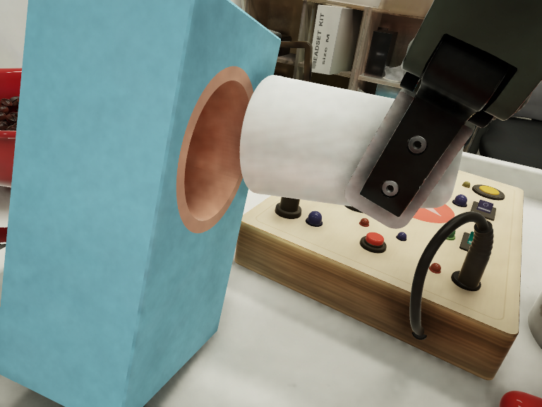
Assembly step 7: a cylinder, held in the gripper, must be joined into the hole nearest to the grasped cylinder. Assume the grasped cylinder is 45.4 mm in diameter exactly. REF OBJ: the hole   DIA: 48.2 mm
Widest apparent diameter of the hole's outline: 144 px
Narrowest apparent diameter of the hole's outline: 57 px
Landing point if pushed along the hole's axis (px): [251, 131]
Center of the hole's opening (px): [221, 152]
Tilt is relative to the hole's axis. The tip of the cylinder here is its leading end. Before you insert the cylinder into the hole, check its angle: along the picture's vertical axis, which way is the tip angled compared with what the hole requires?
Down
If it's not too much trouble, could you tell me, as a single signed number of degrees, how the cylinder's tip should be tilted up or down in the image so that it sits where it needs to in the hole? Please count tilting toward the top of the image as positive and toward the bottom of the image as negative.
+4.3°
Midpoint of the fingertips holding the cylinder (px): [381, 188]
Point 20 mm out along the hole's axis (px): [276, 167]
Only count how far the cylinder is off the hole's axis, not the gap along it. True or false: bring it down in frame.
True
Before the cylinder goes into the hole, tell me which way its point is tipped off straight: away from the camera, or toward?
Away
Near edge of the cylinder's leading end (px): [241, 127]
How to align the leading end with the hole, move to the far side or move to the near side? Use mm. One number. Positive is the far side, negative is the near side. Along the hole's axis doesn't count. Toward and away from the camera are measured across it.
-24.3
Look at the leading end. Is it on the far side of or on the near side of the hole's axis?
Far side
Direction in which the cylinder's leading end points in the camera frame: [-0.91, -0.21, 0.35]
